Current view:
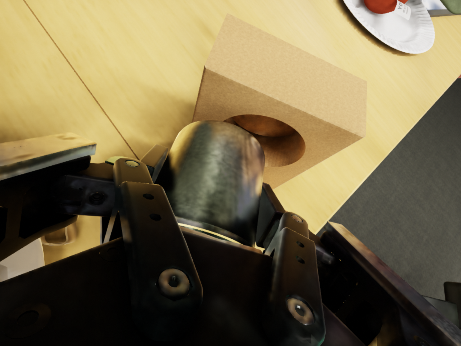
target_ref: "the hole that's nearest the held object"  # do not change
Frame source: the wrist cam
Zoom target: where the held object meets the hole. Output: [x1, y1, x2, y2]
[110, 30, 350, 270]
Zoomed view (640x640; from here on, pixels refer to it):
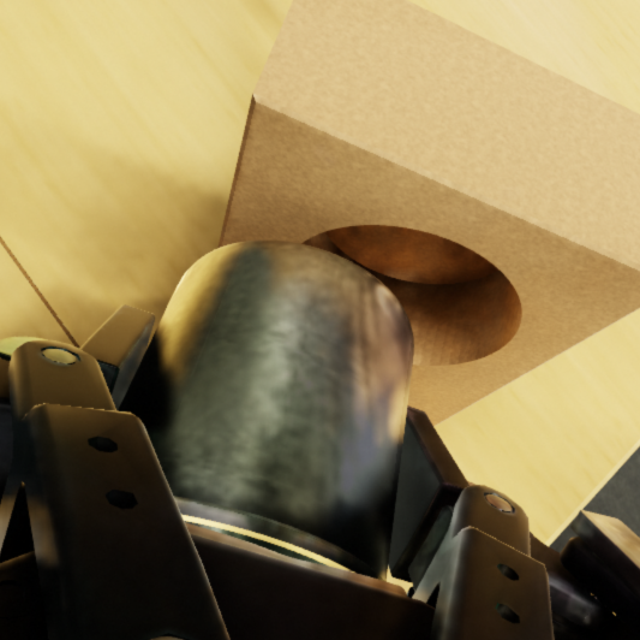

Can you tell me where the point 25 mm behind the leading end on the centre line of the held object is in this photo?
(270, 414)

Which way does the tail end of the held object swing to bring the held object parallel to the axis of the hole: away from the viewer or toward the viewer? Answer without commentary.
Away

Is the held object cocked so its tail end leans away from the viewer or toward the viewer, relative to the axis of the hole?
Toward

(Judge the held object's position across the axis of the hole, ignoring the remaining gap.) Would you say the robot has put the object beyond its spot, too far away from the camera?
No

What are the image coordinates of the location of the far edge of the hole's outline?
(374, 357)

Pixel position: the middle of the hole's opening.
(396, 306)

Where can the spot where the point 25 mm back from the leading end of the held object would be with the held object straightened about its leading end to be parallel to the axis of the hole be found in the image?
(265, 419)

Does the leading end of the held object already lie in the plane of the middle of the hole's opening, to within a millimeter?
No

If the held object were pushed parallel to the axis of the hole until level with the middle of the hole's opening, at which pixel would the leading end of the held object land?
(310, 278)

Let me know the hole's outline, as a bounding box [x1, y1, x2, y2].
[282, 225, 520, 365]

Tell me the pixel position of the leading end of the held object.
(296, 324)

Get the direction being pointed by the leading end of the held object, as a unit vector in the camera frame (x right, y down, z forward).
[0.20, -0.82, 0.53]

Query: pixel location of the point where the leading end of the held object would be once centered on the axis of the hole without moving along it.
(385, 353)

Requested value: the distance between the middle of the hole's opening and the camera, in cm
15.2 cm

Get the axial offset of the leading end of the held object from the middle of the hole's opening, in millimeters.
13.4

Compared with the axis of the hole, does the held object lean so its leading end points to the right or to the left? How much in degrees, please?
2° left
